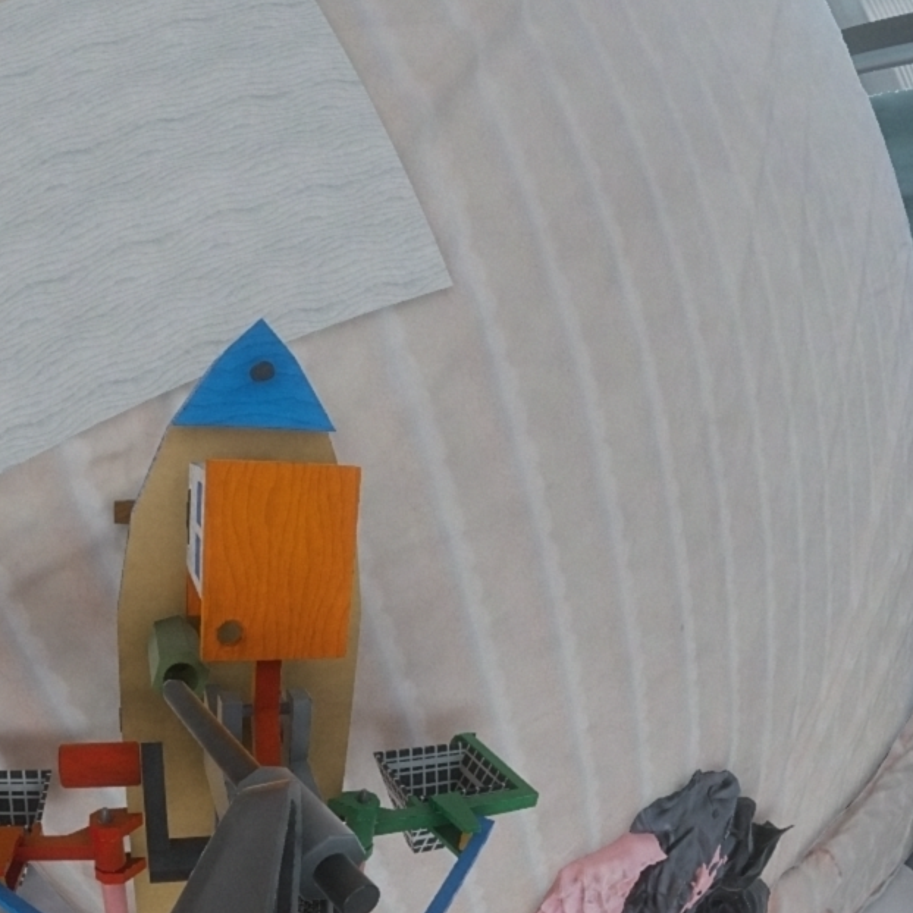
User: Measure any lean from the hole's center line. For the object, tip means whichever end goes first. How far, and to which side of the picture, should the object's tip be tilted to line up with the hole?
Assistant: 13° to the right
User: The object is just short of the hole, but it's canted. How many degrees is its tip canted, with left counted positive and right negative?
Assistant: +13°
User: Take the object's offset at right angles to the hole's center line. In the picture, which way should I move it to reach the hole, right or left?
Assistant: right
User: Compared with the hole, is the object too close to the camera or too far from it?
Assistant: Too close
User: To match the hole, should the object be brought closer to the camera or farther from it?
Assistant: Farther
